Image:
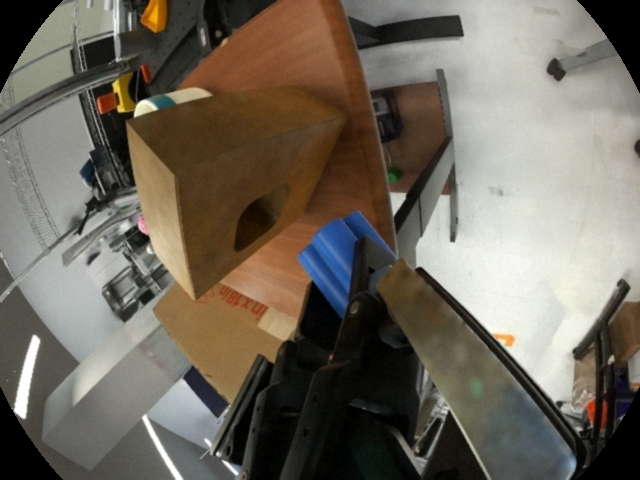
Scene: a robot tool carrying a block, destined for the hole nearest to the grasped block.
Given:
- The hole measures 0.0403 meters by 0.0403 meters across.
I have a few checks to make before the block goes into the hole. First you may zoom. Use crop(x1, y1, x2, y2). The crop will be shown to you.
crop(190, 110, 380, 300)
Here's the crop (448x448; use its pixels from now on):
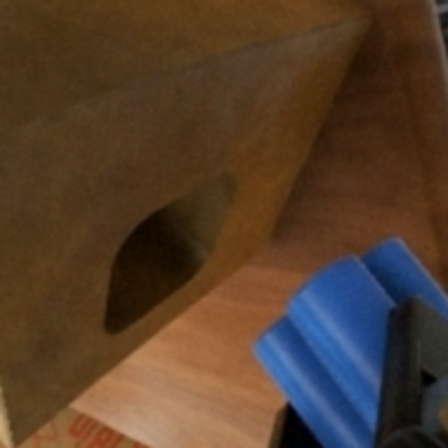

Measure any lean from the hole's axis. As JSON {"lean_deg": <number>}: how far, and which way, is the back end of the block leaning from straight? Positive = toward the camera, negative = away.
{"lean_deg": 5}

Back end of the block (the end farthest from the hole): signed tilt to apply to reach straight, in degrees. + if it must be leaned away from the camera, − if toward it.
5°

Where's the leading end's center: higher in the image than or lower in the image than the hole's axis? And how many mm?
Higher, 16.1 mm

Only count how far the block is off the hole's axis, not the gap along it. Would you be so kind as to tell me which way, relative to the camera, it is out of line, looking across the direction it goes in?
Away from the camera

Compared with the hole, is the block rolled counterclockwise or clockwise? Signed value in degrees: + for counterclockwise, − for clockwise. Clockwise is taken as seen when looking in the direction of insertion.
-5

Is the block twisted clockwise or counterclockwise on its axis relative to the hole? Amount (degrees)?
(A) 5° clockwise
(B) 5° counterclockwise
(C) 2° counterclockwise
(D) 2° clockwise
A

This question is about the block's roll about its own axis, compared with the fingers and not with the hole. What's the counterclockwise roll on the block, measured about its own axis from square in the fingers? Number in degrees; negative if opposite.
10

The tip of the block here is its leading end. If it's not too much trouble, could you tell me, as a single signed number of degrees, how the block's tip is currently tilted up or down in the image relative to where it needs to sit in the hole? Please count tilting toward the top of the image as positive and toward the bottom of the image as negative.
+13°

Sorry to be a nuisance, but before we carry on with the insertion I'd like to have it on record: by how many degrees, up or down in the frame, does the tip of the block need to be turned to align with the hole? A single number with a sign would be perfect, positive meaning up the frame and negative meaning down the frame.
-13°

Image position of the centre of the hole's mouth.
(170, 255)

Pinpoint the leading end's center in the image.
(326, 294)

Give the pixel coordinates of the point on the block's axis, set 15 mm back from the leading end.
(366, 346)

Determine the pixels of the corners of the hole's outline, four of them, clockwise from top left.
(116, 235), (246, 159), (206, 268), (100, 348)

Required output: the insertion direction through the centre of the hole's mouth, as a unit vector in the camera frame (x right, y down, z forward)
[-0.77, -0.63, 0.13]

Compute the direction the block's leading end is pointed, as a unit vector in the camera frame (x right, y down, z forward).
[-0.59, -0.78, 0.22]

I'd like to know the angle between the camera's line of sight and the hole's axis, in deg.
69°

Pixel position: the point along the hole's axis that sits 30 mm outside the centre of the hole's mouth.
(266, 337)

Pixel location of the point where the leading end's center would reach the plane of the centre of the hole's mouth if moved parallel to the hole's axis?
(218, 206)

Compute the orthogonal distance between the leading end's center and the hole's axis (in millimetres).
16.5 mm
